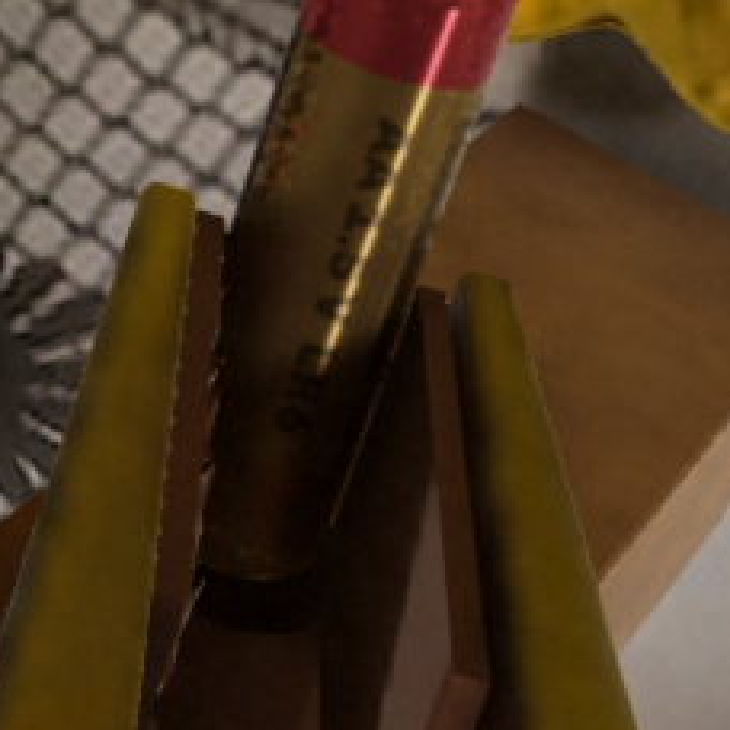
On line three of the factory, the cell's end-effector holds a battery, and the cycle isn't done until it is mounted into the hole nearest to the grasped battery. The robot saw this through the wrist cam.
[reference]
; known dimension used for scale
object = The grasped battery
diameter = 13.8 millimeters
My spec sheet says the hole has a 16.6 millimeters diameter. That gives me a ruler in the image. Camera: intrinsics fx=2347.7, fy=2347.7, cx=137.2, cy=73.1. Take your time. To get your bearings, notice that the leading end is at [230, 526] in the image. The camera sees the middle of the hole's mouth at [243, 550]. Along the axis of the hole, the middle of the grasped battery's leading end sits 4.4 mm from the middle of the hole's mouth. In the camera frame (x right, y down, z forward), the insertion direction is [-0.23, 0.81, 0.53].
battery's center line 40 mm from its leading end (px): [392, 53]
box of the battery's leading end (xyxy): [141, 470, 318, 586]
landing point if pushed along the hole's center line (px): [215, 567]
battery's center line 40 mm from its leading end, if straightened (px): [382, 93]

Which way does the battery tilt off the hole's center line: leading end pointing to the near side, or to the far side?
near side

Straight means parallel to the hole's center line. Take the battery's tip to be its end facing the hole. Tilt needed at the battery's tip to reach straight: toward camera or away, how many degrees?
Away, 9°

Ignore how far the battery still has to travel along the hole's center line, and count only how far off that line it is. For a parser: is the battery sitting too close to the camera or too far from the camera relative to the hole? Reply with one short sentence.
It is too close to the camera.
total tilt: 9°
